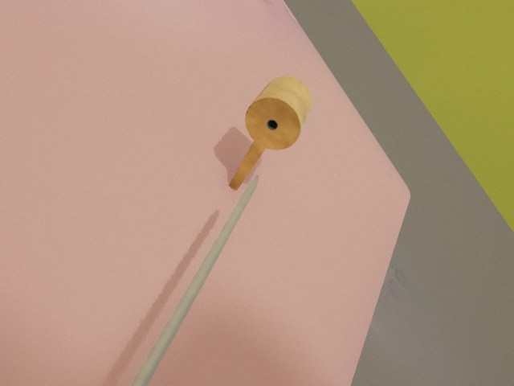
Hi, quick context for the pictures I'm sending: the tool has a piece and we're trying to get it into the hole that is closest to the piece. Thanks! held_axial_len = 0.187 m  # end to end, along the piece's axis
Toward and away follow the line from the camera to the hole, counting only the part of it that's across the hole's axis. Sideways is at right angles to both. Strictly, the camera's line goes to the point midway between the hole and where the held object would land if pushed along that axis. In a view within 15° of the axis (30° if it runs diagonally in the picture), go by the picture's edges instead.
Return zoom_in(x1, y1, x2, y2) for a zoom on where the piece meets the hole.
zoom_in(200, 90, 330, 220)
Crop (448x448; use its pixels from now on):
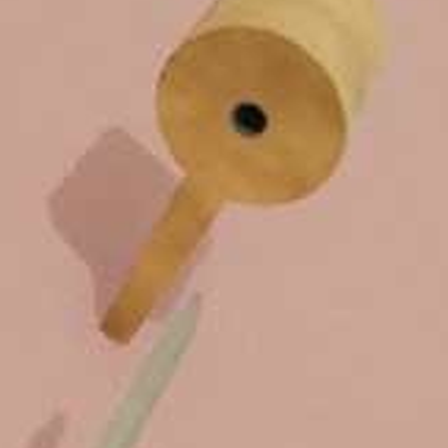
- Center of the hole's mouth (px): (249, 119)
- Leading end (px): (198, 296)
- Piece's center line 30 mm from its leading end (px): (121, 431)
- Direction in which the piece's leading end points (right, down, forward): [0.29, -0.55, 0.78]
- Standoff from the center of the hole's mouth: 32.0 mm
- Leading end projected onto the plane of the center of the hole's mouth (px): (262, 184)
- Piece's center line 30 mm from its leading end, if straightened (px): (119, 433)
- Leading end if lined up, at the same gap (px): (181, 226)
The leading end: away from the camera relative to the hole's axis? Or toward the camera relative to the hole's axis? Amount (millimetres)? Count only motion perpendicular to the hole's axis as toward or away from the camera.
Away, 8.3 mm
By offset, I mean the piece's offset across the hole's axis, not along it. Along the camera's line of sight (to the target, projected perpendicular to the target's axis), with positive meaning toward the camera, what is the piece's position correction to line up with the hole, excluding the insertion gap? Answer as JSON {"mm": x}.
{"mm": 8.3}
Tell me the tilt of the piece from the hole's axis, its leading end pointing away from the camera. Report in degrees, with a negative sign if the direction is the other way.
+0.9
